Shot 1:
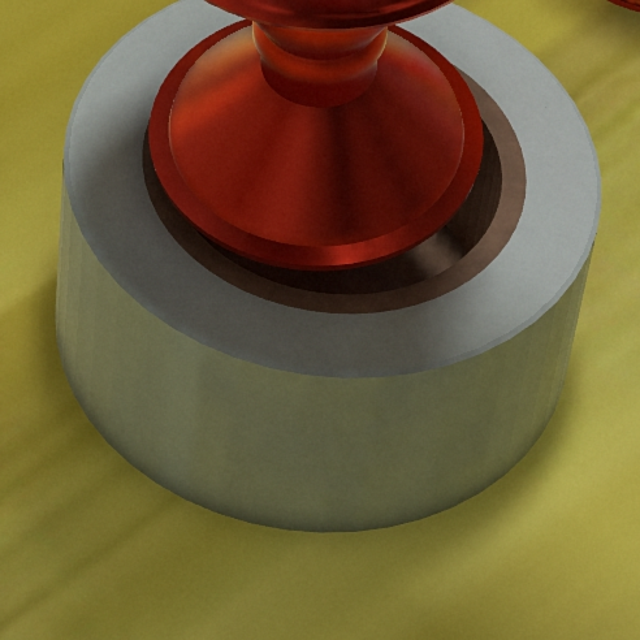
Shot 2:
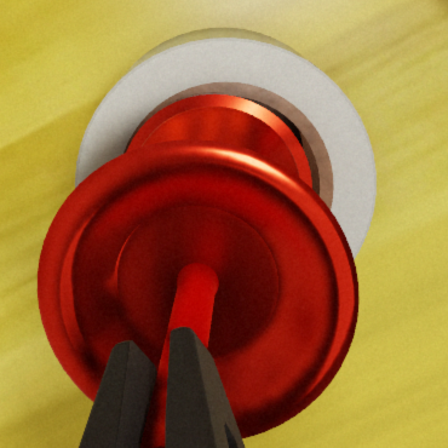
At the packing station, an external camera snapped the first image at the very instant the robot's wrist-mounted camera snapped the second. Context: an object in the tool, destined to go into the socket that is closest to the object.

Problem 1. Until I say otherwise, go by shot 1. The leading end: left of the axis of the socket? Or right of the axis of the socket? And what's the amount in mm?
left, 4.3 mm

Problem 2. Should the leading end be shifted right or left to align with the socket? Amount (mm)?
right, 4.3 mm

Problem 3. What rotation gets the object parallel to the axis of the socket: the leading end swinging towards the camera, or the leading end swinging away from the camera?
towards

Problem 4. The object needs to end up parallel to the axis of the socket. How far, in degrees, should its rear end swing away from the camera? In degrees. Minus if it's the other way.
3

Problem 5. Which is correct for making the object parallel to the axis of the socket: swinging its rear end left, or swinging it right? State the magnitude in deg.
right, 3°

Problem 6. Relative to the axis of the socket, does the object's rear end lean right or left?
left

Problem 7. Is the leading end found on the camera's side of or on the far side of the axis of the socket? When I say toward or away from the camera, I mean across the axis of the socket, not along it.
far side

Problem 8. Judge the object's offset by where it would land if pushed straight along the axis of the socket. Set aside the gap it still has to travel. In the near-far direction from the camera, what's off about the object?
It's too far from the camera.
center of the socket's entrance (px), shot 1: [335, 165]
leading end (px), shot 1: [316, 140]
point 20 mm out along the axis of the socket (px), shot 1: [344, 96]
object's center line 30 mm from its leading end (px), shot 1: [319, 38]
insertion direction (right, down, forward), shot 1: [-0.15, 0.61, 0.77]
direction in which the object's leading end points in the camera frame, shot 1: [-0.09, 0.58, 0.81]
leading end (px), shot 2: [215, 186]
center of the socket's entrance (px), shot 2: [225, 188]
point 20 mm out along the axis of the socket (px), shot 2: [227, 208]
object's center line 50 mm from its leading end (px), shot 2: [203, 249]
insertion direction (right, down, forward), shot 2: [0.00, -0.12, 0.99]
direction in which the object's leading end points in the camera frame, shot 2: [0.08, -0.14, 0.99]
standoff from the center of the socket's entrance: 5.6 mm
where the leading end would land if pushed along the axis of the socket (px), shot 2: [215, 181]
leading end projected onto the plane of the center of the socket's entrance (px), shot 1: [314, 159]
